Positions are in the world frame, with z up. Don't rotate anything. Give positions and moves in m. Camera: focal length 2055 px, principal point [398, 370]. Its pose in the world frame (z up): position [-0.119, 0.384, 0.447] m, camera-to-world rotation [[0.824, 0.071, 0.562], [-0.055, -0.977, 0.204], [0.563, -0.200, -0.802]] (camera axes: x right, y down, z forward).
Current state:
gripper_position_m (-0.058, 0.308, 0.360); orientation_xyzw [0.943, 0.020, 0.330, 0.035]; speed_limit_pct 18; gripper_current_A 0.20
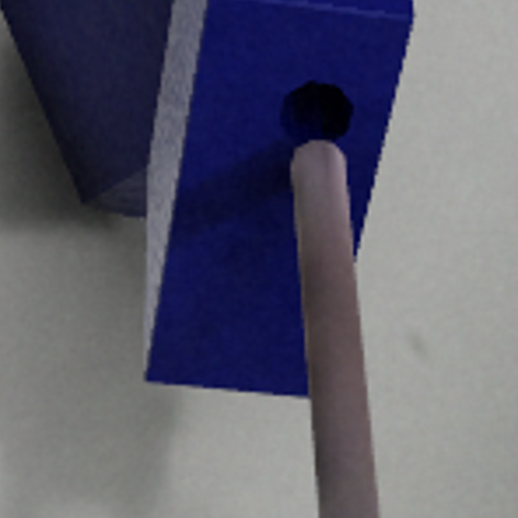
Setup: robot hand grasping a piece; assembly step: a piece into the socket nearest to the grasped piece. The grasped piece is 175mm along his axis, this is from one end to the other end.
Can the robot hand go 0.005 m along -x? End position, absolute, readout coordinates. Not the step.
(-0.063, 0.308, 0.360)
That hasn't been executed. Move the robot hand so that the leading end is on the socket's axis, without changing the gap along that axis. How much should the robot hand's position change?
(-0.001, 0.002, 0.002)
